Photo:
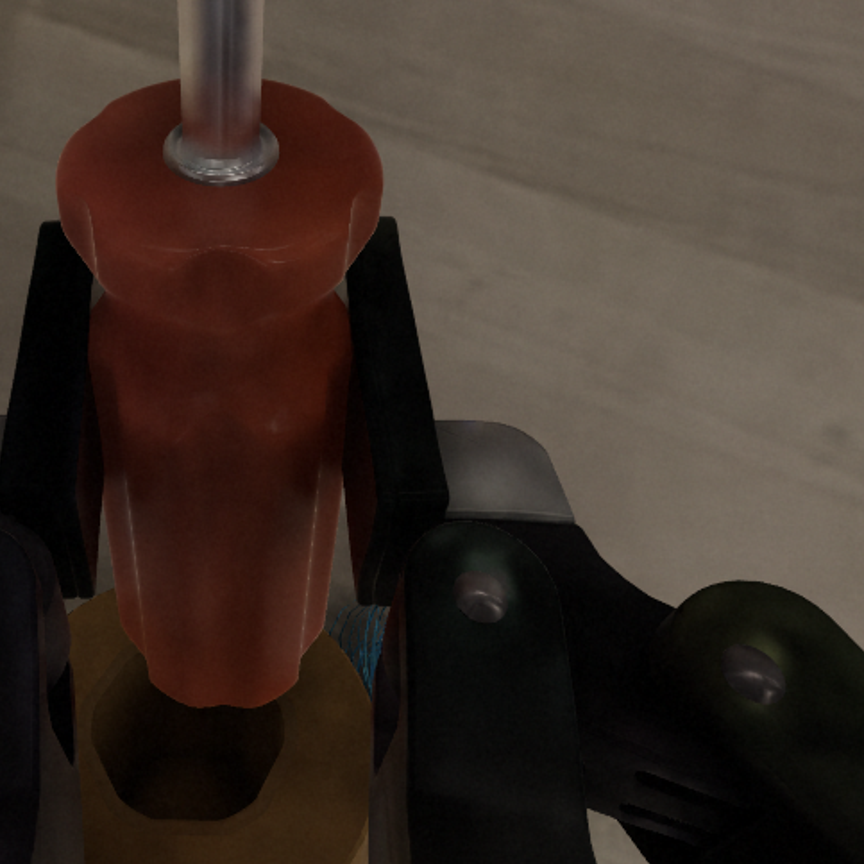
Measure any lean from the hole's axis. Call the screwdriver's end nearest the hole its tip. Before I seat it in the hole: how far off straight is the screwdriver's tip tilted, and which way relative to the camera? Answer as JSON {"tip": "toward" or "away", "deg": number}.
{"tip": "away", "deg": 12}
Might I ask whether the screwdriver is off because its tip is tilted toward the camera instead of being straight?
No
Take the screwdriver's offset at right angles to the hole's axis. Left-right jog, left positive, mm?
5 mm
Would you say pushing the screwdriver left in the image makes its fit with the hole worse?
No
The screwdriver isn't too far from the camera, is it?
Yes, it is.
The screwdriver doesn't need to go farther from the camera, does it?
No, it doesn't.
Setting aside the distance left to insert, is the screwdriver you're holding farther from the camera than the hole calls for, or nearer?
Farther
